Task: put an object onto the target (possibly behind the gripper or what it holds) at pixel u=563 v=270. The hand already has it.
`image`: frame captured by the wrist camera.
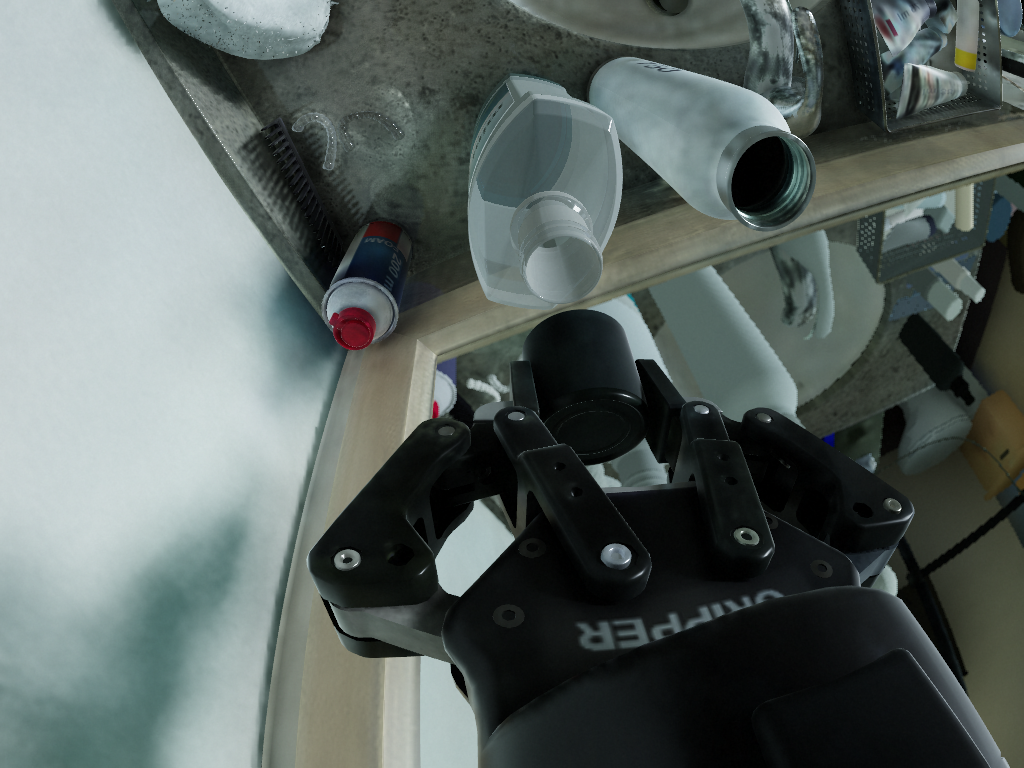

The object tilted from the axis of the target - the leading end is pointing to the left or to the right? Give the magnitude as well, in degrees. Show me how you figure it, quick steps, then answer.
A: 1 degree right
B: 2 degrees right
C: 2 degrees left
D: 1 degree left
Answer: Leading end at (575, 349)
30 mm back along its center line: (586, 409)
If it were straight, that would be at (589, 404)
The difference has a component of 3.6 px to the left
At about 2.9 px/mm, that's 3.6 / 2.9 = 1.2 mm
Its back end leans asin(1.2 / 30) = 2° that way, so its leading end points to the right
Answer: B
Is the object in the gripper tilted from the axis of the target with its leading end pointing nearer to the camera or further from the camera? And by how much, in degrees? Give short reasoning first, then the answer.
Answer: Leading end at (575, 349)
30 mm back along its center line: (586, 409)
If it were straight, that would be at (589, 404)
The difference has a component of 4.3 px further from the camera
At about 1.98 px/mm, that's 4.3 / 1.98 = 2.2 mm
Its back end leans asin(2.2 / 30) = 4° that way, so its leading end points nearer to the camera
Answer: Nearer, 4 degrees
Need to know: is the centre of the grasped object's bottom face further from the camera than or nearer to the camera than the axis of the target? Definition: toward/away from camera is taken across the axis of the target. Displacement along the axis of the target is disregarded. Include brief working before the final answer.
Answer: Leading end at (575, 349), target at (563, 270)
Gap along the axis ≈ 32.7 mm
Pushed straight on, it lands at (562, 304)
Its miss has a component of 31.8 px further from the camera
Scale that way ≈ 1.95 px/mm
Offset = 31.8 / 1.95 = 16.3 mm
Answer: Further
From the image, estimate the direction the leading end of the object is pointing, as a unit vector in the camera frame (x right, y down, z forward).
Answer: [-0.05, -0.74, 0.68]
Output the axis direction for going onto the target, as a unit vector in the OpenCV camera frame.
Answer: [-0.06, -0.68, 0.73]
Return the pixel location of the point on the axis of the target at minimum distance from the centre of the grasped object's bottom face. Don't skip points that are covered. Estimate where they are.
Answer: (576, 314)
